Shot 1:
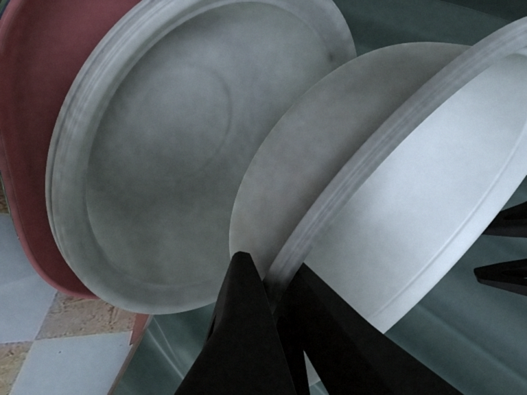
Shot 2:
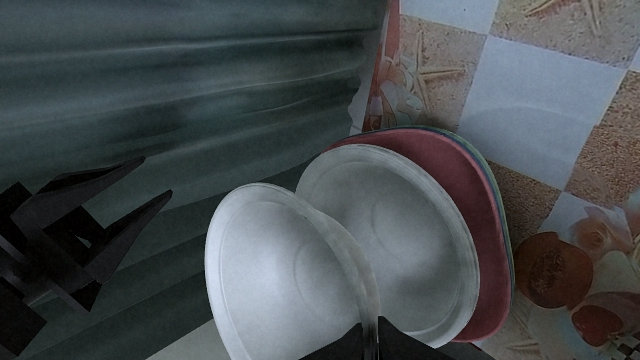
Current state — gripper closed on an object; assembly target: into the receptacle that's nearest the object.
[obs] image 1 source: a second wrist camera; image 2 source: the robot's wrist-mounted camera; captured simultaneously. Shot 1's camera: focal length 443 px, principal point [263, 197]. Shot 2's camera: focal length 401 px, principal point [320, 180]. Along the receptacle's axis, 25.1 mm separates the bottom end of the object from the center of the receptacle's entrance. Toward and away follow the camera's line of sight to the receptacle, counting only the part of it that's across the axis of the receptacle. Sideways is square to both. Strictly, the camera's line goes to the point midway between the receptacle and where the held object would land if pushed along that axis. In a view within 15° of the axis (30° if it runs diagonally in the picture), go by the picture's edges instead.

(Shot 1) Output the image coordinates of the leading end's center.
[324, 164]
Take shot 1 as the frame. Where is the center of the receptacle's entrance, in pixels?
[243, 168]
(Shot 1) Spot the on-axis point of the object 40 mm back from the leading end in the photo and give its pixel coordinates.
[412, 235]
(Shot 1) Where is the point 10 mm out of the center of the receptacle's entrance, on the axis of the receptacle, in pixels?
[260, 180]
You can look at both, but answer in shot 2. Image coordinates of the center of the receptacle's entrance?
[366, 252]
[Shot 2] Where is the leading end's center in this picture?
[325, 281]
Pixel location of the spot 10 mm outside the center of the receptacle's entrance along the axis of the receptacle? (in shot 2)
[356, 259]
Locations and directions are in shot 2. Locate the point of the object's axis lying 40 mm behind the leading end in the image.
[276, 305]
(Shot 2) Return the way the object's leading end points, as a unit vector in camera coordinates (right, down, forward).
[0.69, -0.15, 0.71]
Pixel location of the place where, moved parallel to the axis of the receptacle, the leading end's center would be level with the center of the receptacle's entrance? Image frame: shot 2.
[351, 264]
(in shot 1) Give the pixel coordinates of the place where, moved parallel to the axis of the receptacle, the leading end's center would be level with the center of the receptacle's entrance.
[276, 136]
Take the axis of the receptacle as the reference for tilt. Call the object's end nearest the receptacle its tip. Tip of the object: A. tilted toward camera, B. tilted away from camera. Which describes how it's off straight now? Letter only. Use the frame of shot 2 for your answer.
B
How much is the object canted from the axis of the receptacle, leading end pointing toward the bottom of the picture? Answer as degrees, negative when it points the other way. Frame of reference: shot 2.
6.3
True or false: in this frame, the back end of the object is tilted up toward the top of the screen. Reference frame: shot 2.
True
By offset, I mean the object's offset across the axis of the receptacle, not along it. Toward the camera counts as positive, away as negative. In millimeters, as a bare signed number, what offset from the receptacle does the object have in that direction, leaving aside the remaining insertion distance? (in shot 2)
-18.6
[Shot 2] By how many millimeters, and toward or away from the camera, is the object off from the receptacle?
18.6 mm away from the camera.
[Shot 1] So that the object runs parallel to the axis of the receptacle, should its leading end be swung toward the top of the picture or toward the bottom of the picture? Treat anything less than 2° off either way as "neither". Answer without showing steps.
down
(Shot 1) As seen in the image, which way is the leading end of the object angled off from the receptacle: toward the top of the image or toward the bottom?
top
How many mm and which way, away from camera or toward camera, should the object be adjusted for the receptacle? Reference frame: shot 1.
7.2 mm toward the camera.
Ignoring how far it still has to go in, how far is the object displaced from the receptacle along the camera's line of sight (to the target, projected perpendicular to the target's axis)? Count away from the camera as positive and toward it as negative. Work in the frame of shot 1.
+7.2 mm
